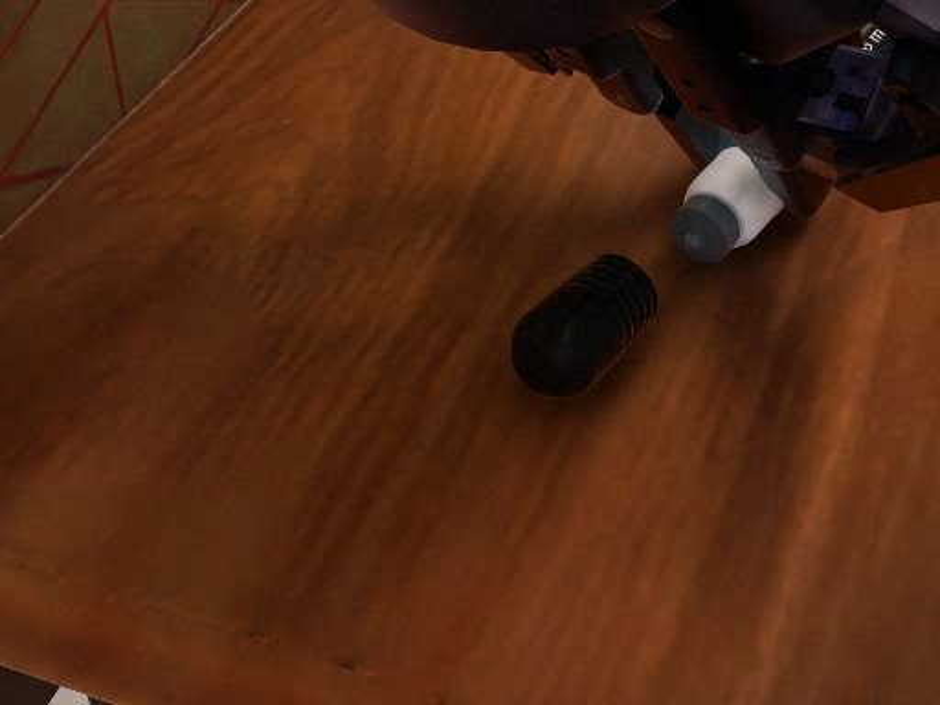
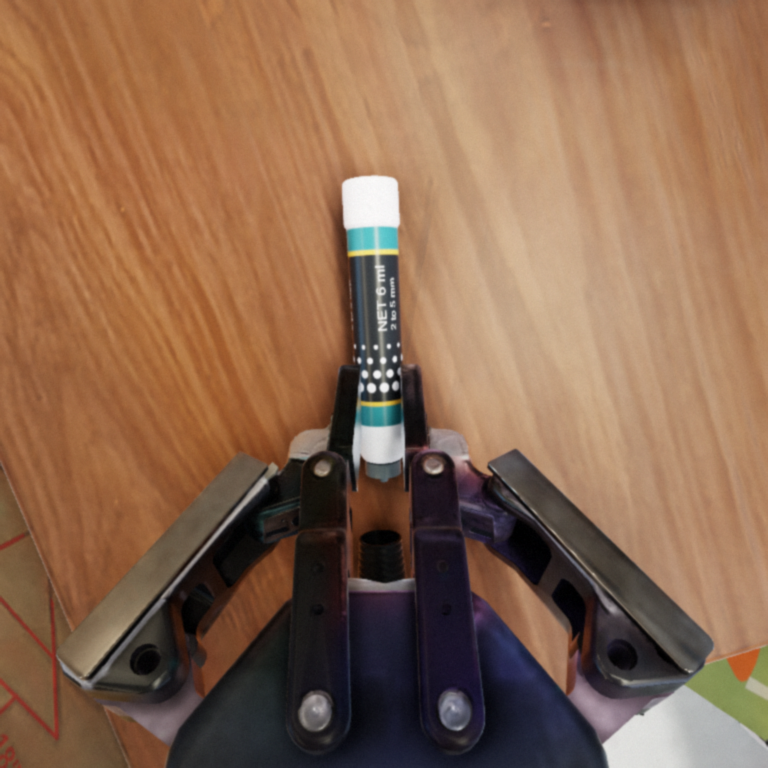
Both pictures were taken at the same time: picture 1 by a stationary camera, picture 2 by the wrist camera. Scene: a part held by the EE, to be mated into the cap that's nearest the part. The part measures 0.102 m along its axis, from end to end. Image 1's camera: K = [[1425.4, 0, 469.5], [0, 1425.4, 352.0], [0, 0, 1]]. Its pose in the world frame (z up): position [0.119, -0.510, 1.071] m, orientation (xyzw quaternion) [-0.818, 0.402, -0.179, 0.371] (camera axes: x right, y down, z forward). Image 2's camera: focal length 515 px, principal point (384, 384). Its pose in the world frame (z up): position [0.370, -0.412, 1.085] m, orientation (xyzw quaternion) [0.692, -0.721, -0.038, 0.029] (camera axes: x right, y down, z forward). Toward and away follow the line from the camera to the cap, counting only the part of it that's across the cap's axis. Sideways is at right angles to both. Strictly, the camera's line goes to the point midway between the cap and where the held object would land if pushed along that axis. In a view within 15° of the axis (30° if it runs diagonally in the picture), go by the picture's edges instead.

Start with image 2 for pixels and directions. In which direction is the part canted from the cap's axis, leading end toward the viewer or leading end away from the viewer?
away
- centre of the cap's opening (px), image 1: (622, 290)
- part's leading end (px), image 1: (688, 246)
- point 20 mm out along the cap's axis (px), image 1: (678, 238)
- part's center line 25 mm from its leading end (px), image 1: (753, 177)
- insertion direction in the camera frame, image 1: [-0.60, 0.53, -0.60]
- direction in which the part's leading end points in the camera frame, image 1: [-0.61, 0.60, -0.53]
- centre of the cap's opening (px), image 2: (380, 537)
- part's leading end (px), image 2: (384, 482)
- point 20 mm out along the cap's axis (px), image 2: (377, 483)
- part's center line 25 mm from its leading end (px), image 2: (380, 414)
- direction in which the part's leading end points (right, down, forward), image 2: [0.05, 0.98, 0.19]
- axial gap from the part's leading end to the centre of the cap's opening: 20.0 mm
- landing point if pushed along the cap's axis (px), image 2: (386, 536)
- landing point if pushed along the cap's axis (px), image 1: (633, 298)
